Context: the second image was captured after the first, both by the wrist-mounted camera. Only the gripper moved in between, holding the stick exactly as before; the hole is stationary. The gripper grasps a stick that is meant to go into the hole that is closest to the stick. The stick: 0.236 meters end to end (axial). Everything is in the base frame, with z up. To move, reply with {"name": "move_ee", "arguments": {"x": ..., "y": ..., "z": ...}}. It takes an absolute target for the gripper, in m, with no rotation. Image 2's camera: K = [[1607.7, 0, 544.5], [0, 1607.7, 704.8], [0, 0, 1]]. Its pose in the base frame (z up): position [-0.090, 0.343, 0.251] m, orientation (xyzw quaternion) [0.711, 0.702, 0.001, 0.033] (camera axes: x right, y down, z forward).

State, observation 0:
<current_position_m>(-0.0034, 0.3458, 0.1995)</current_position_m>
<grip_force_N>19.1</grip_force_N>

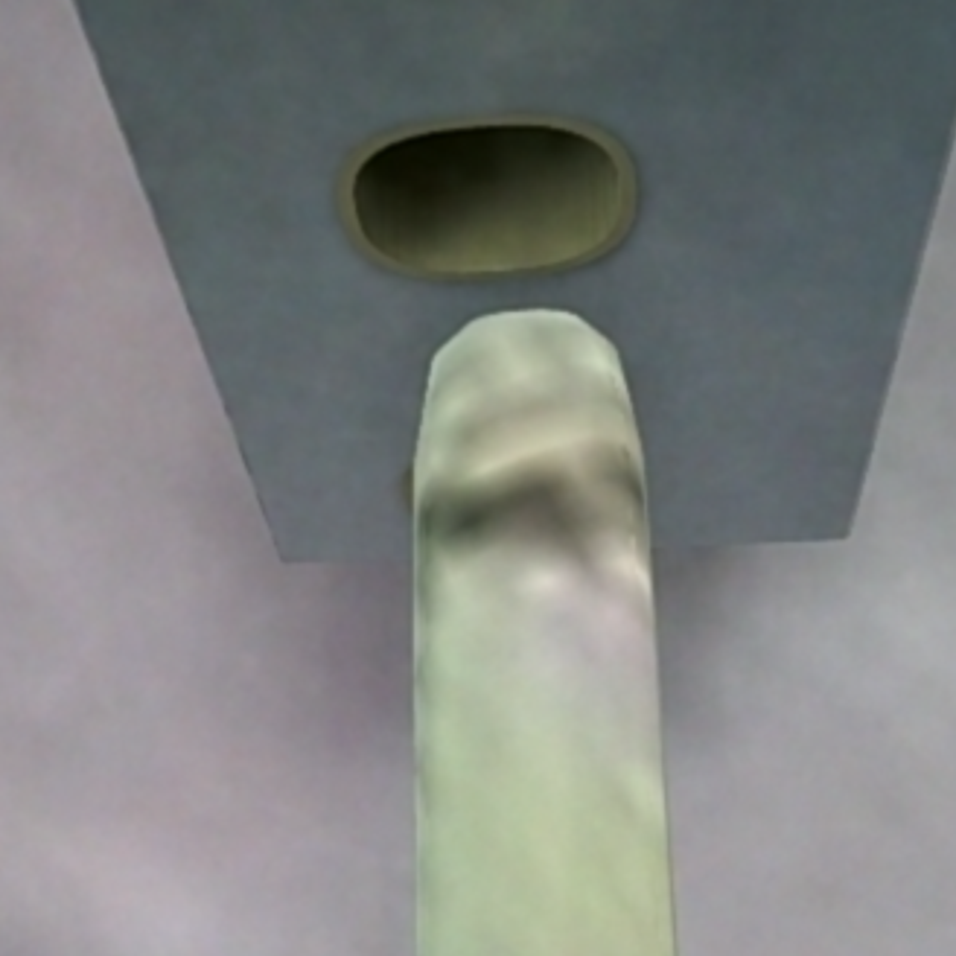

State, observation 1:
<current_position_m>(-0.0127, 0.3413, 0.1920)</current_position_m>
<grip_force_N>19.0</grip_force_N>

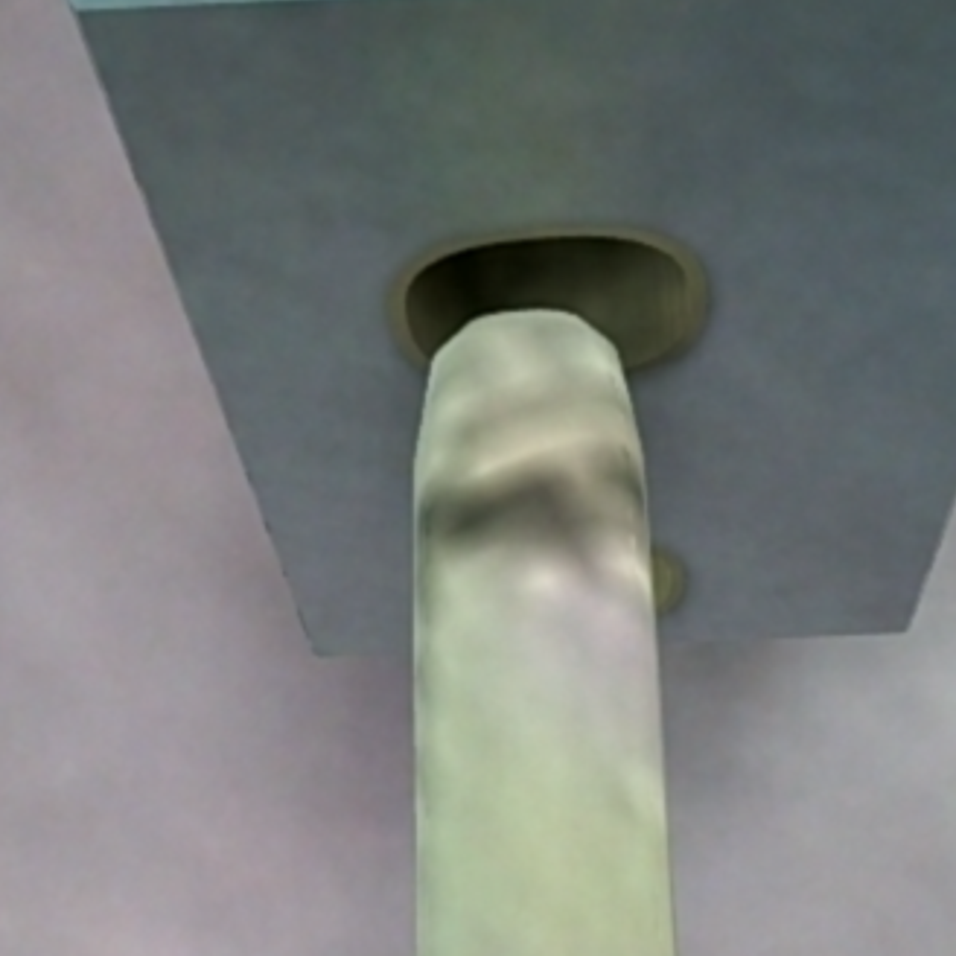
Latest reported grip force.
19.0 N

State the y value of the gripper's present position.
0.3413 m

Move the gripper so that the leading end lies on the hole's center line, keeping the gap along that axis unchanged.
{"name": "move_ee", "arguments": {"x": -0.0126, "y": 0.3429, "z": 0.1916}}

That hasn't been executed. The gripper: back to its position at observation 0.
{"name": "move_ee", "arguments": {"x": -0.0034, "y": 0.3458, "z": 0.1995}}

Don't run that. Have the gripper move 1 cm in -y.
{"name": "move_ee", "arguments": {"x": -0.0127, "y": 0.3313, "z": 0.1920}}
